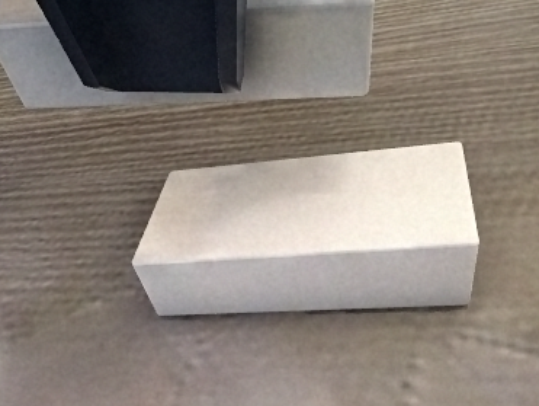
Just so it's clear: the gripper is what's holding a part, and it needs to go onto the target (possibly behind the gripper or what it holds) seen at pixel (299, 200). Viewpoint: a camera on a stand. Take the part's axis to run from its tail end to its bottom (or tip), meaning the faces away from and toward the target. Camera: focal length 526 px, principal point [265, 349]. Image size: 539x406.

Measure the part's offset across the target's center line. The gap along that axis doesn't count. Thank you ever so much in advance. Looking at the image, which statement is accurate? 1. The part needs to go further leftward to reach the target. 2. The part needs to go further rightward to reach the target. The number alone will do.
2
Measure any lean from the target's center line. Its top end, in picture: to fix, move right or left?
left
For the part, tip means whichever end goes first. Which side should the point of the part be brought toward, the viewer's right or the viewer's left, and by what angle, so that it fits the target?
The viewer's right, 3°
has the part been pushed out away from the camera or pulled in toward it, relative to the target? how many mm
pushed out away from the camera, 21 mm
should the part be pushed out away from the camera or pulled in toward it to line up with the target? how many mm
pulled in toward the camera, 21 mm
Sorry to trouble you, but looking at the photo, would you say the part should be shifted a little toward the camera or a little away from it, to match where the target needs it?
toward
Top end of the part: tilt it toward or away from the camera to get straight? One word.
away
